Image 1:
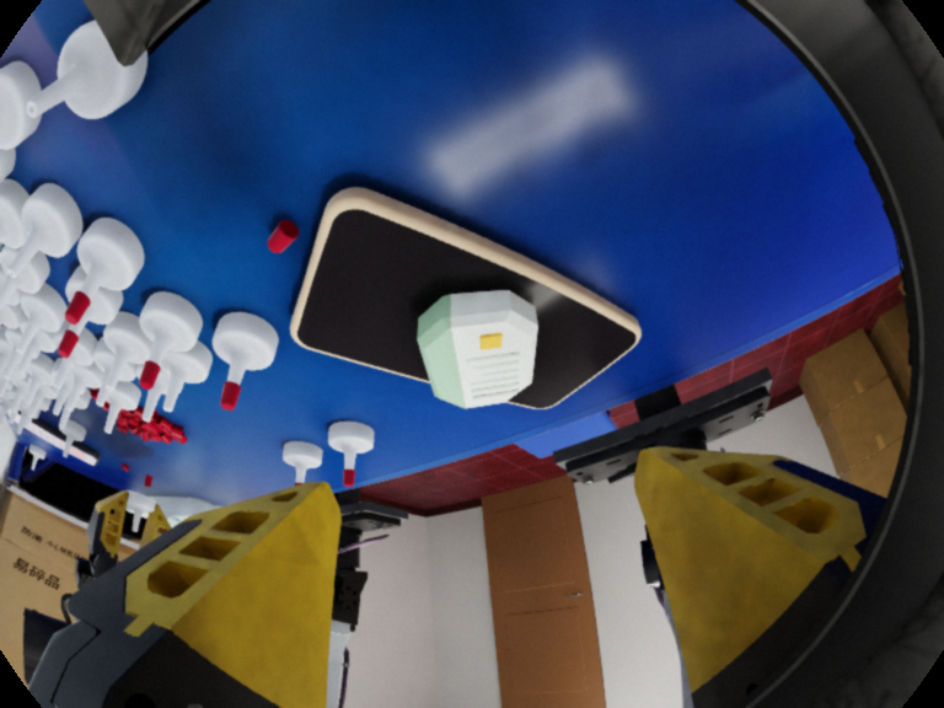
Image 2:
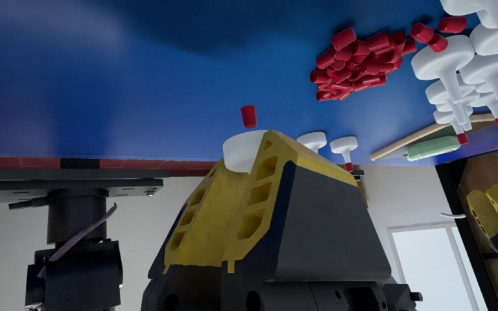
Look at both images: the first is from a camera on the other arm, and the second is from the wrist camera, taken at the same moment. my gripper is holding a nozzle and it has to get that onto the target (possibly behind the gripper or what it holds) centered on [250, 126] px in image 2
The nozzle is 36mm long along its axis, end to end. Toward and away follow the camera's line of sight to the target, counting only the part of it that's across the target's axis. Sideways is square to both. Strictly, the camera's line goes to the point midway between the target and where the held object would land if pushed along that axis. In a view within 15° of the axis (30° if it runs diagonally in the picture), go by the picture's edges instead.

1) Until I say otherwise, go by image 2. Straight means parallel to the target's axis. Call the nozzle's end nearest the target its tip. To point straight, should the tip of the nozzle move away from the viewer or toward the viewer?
toward

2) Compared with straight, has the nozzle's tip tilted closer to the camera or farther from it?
Farther from the camera.

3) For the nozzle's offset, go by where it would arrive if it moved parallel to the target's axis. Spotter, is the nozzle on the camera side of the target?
Yes

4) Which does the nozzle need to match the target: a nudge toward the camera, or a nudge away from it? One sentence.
It needs a nudge away from the camera.
